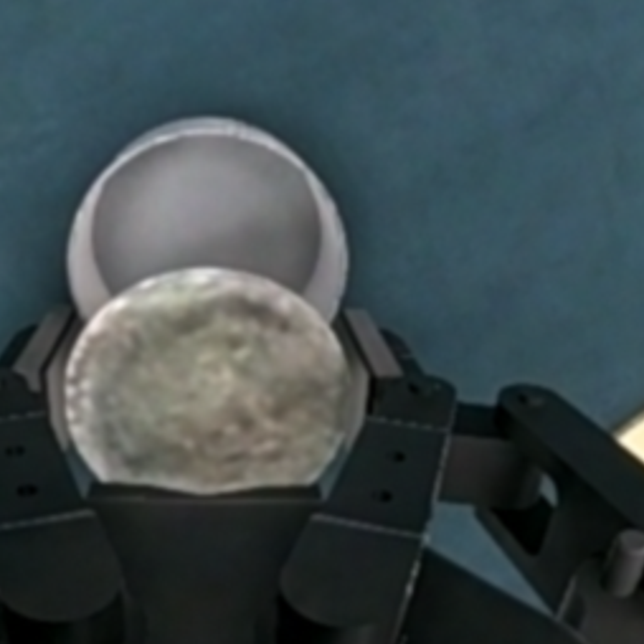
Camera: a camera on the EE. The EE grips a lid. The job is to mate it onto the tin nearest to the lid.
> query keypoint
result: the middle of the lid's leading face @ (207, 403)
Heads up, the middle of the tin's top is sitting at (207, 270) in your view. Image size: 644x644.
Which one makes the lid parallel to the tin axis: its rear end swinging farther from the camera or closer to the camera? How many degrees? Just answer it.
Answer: 0°

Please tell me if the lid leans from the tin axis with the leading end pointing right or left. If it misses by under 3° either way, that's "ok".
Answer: ok

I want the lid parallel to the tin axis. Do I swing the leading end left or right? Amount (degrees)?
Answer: left, 1°

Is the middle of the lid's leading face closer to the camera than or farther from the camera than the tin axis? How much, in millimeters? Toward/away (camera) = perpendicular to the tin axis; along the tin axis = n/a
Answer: farther, 26.2 mm

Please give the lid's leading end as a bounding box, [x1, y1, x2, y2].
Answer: [66, 268, 349, 513]

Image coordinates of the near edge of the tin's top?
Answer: (204, 127)

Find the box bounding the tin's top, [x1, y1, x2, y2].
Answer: [68, 128, 347, 394]

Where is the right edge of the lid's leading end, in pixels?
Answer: (349, 398)

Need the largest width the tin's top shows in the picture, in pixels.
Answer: 280 px

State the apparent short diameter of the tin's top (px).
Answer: 264 px

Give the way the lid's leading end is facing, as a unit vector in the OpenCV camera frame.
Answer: [0.02, -0.20, 0.98]

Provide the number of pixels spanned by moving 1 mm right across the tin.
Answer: 5.0

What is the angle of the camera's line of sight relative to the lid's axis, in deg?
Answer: 29°

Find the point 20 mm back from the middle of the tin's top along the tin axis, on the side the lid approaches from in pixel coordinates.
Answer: (208, 305)

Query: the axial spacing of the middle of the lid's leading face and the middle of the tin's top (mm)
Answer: 8.0 mm

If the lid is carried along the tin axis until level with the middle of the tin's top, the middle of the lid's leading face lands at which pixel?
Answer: (207, 385)

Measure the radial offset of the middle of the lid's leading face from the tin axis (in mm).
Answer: 26.2 mm
